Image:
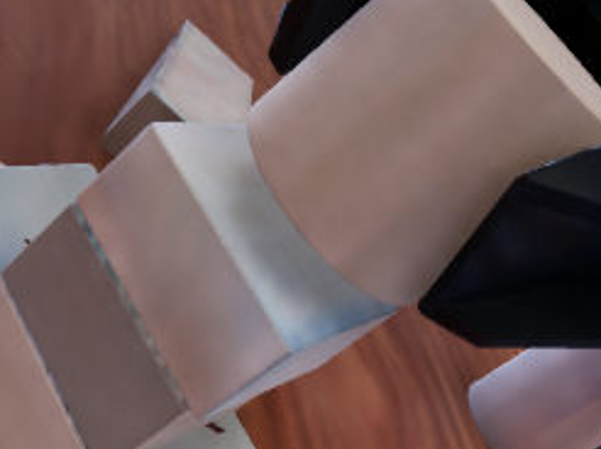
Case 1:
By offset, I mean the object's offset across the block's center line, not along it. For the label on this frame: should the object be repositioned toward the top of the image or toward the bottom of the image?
Top

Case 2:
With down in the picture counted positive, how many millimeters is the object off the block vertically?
1.9 mm

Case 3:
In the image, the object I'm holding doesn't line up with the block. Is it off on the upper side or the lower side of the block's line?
lower

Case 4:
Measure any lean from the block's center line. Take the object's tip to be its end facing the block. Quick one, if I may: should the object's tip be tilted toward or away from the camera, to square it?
Away
